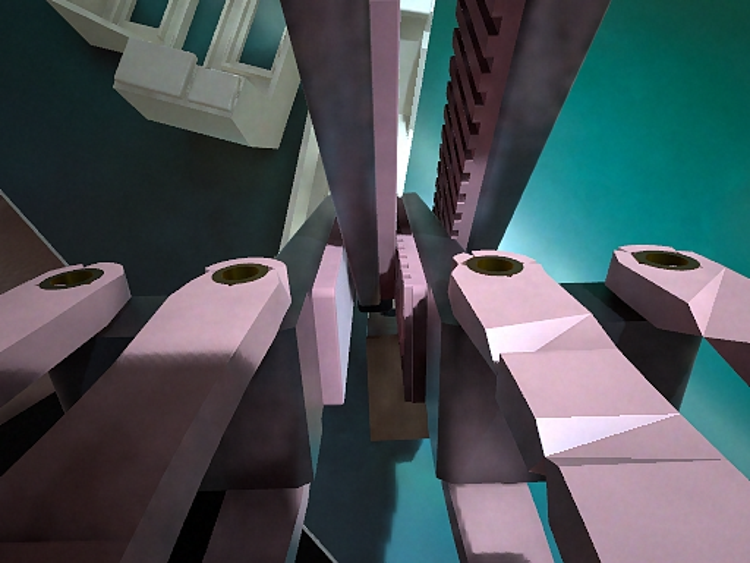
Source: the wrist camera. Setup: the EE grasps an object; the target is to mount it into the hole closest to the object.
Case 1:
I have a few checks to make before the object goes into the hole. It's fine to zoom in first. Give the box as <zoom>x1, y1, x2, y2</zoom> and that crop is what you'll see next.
<zoom>290, 220, 500, 430</zoom>
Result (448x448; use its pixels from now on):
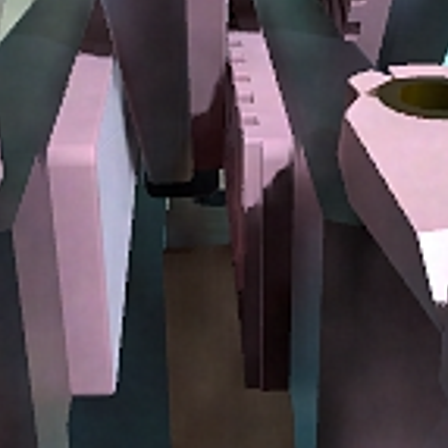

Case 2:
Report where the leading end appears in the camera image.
[181, 194]

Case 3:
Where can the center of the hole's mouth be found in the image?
[252, 195]

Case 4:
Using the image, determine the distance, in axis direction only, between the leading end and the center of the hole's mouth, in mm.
0.6 mm

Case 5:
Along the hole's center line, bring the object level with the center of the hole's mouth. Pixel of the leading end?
[182, 199]

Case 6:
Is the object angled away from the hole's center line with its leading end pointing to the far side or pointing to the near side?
Far side

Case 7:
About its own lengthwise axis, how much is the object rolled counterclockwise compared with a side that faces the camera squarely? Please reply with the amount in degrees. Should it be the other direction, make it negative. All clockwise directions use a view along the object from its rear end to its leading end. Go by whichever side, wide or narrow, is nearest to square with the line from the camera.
6

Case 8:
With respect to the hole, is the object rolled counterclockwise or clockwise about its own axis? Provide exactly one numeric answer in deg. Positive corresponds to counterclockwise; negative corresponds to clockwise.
7

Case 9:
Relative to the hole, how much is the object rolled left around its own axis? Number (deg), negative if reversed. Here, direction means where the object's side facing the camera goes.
-7
